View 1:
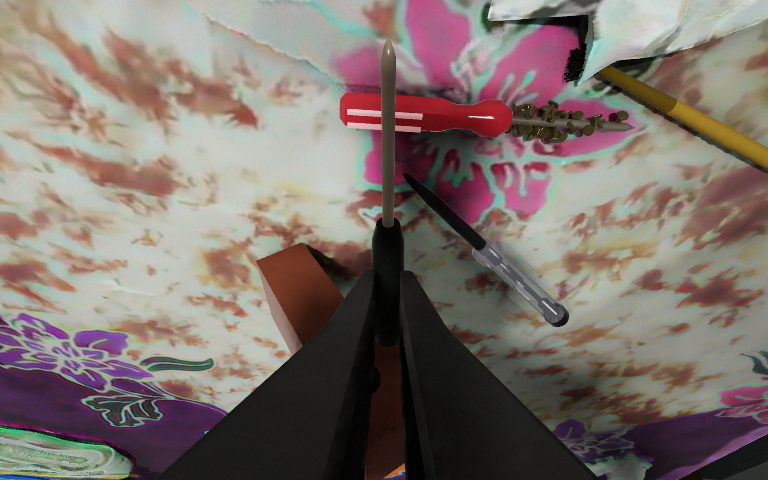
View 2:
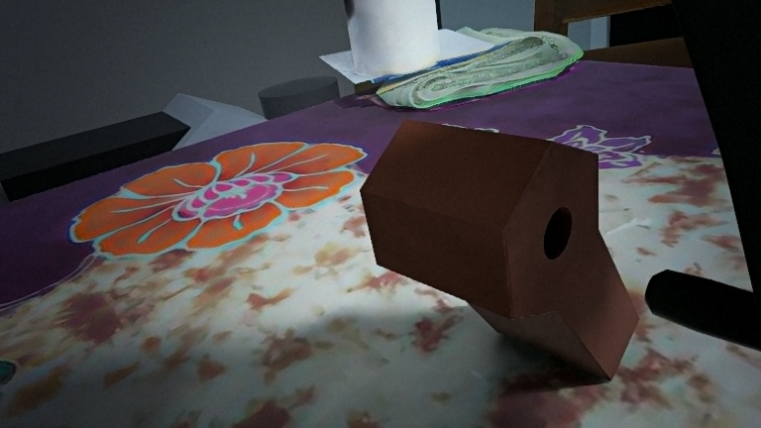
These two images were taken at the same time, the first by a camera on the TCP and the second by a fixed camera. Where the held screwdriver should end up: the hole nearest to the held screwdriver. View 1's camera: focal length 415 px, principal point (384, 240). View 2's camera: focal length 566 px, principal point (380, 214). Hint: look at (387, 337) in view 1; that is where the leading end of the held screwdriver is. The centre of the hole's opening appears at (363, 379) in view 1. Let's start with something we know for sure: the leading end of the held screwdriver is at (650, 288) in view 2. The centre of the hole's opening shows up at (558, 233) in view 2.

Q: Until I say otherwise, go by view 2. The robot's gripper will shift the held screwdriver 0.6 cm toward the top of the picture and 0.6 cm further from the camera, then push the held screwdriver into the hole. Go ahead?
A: Yes. It's already straight, so go ahead.
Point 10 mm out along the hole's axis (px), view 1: (362, 365)
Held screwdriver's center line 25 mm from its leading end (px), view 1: (387, 287)
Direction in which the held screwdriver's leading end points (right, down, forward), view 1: [0.01, 0.73, 0.68]
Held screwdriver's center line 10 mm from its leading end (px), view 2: (705, 305)
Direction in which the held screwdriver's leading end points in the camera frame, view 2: [-0.71, -0.23, 0.66]
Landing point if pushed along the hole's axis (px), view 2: (539, 254)
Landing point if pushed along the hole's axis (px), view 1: (386, 375)

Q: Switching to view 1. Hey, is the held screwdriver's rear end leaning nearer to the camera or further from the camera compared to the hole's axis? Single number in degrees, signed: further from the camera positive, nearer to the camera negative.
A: 1
